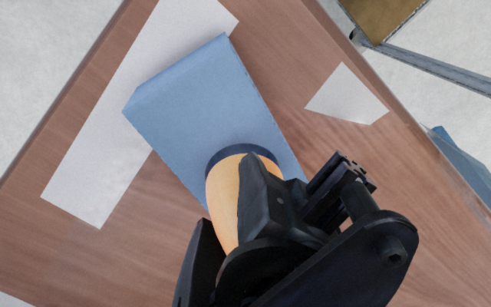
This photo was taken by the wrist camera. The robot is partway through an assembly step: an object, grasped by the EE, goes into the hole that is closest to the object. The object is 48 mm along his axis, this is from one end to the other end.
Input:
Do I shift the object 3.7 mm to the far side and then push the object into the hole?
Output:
Yes. It's already straight, so go ahead.
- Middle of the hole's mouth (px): (242, 175)
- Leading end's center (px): (244, 184)
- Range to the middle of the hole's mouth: 15.5 cm
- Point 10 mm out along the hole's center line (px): (245, 187)

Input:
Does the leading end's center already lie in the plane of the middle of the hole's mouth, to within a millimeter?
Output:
No
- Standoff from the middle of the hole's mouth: 12.7 mm
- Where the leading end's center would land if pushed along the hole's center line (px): (241, 169)
